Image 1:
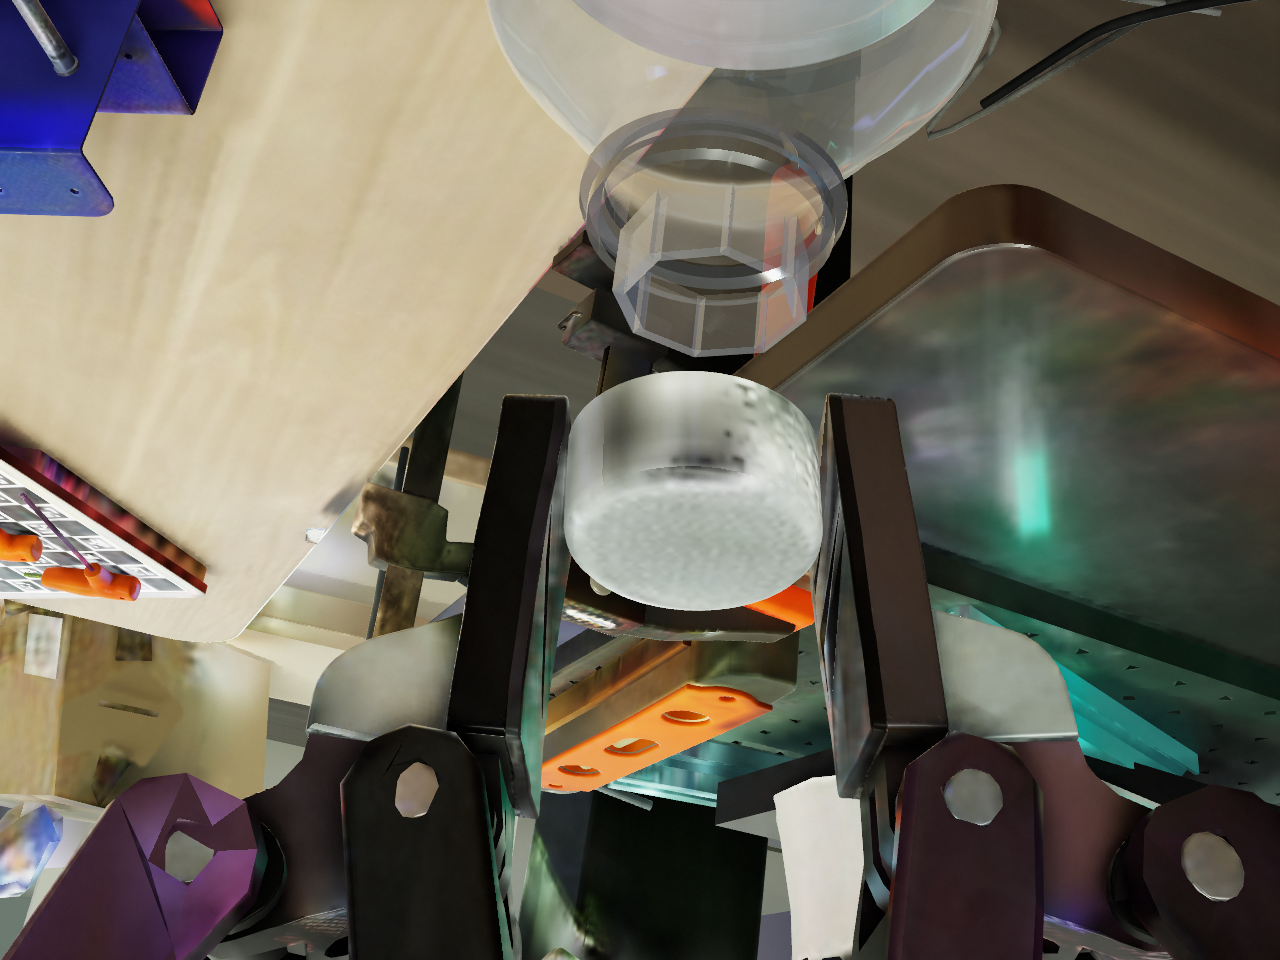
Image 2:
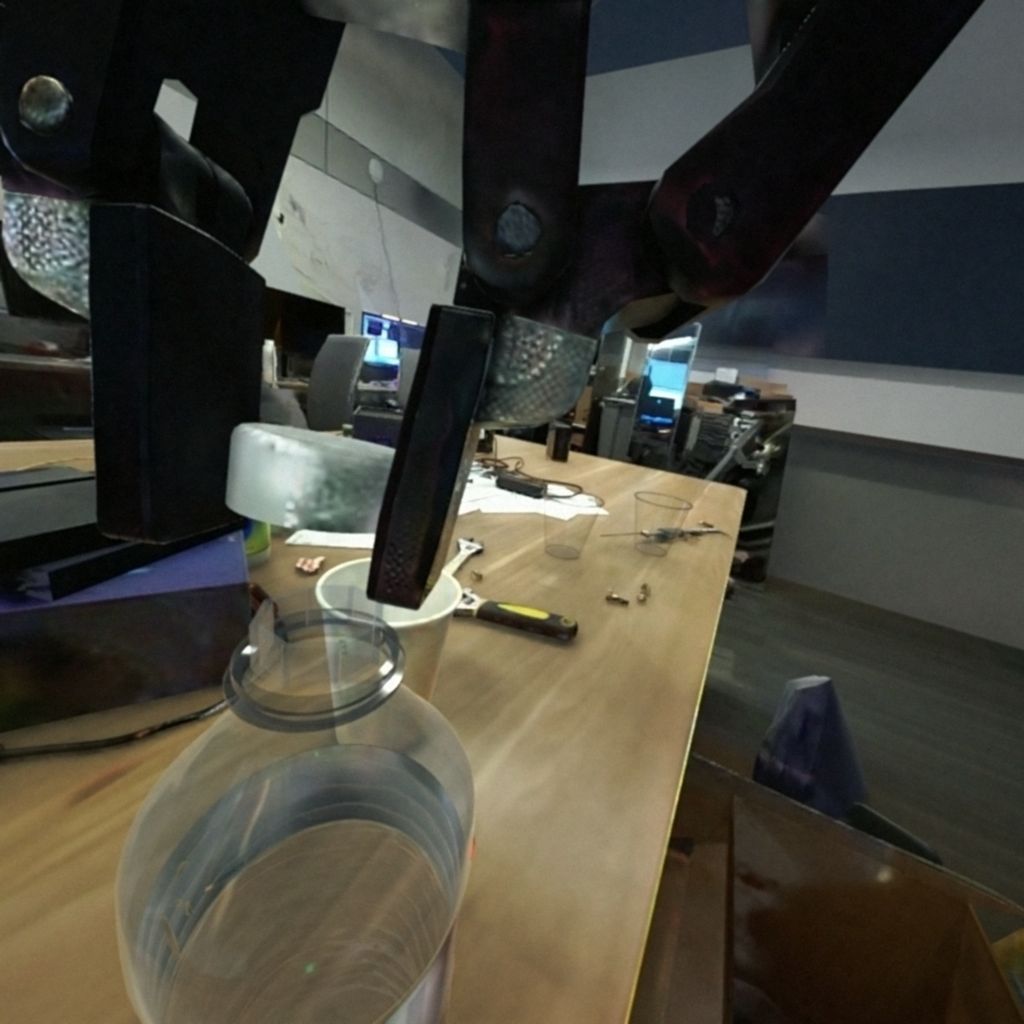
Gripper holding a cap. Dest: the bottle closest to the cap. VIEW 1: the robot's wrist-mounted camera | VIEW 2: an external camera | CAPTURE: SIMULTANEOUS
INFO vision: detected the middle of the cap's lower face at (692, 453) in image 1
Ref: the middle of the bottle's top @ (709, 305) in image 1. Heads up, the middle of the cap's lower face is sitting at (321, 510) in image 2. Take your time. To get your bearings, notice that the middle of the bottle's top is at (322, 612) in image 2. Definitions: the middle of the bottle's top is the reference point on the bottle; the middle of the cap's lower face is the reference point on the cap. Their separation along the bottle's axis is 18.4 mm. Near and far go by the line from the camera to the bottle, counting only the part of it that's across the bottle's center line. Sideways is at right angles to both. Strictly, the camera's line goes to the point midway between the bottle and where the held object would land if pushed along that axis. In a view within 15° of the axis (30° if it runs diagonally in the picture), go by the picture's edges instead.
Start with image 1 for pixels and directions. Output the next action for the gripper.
Tilt the cap's tail end 3.7° left and 8.3° away from the camera, pivoting on its leading end. Then guide it straight on.
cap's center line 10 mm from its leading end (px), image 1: (691, 535)
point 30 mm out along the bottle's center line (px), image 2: (325, 437)
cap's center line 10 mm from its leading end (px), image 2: (331, 447)
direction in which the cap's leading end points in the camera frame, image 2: [-0.21, 0.97, 0.15]
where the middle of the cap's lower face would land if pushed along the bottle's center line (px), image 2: (320, 612)
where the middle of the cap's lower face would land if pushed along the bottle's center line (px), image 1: (706, 305)
